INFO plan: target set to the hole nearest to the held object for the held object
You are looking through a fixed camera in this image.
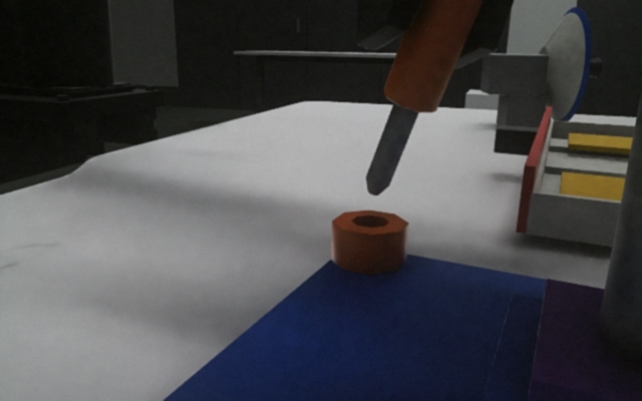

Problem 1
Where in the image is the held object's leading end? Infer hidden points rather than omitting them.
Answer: [373, 193]
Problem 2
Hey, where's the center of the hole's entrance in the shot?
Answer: [370, 221]
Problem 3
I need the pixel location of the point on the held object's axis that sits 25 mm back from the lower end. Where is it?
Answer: [404, 111]
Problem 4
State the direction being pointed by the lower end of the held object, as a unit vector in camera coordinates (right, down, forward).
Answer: [-0.29, 0.84, 0.45]
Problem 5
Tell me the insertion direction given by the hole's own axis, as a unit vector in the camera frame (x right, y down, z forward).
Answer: [-0.02, 0.96, 0.28]
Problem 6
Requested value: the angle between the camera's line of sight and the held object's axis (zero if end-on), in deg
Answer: 66
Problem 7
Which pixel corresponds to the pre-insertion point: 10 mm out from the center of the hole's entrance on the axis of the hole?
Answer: [371, 187]
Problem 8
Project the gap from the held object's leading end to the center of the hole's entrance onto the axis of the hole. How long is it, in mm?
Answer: 7 mm
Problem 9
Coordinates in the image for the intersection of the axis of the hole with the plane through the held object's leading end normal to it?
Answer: [371, 195]
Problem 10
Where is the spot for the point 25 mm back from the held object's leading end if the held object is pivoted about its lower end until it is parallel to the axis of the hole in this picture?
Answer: [377, 103]
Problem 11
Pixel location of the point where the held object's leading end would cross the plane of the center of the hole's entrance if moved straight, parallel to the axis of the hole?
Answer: [371, 218]
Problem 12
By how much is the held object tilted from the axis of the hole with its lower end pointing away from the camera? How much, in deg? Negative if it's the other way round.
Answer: +10
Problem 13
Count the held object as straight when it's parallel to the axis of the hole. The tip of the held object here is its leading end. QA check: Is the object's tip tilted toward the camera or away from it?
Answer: The tip is tilted 10° away from the camera.
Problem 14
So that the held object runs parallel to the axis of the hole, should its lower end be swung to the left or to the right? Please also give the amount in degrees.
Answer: 17 degrees right
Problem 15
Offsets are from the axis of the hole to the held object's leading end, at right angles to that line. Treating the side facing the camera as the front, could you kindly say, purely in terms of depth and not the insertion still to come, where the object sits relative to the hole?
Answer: Behind it
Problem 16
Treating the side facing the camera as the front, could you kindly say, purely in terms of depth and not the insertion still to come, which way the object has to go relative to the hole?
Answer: Toward the front
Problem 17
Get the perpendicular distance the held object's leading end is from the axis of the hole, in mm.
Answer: 3
